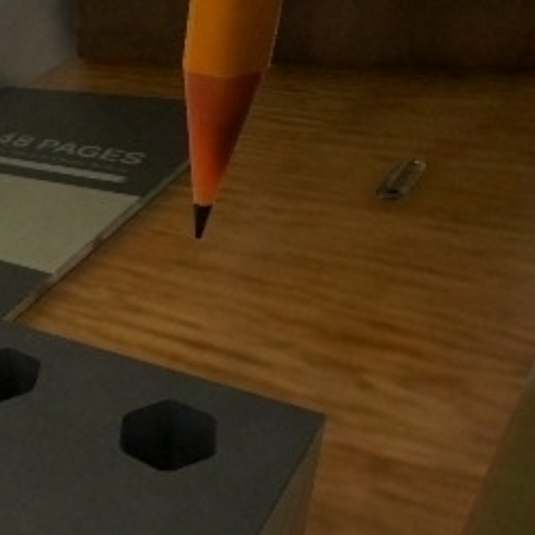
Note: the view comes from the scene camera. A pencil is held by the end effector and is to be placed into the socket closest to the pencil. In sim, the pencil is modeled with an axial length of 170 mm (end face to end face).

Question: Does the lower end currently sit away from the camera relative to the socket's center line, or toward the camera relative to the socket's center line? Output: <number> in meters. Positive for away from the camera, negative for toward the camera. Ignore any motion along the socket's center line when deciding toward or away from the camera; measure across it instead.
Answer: -0.0020
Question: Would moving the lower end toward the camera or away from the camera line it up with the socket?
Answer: away
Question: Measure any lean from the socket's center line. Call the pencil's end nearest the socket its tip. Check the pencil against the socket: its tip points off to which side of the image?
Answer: Left
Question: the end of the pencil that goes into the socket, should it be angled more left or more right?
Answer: right
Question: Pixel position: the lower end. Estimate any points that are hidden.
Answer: [198, 238]
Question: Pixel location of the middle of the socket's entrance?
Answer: [167, 433]
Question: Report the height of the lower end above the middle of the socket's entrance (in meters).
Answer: 0.0294 m
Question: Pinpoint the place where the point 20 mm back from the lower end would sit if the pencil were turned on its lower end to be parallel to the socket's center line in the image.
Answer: [205, 24]
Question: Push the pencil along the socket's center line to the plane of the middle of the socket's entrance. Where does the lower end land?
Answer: [190, 445]
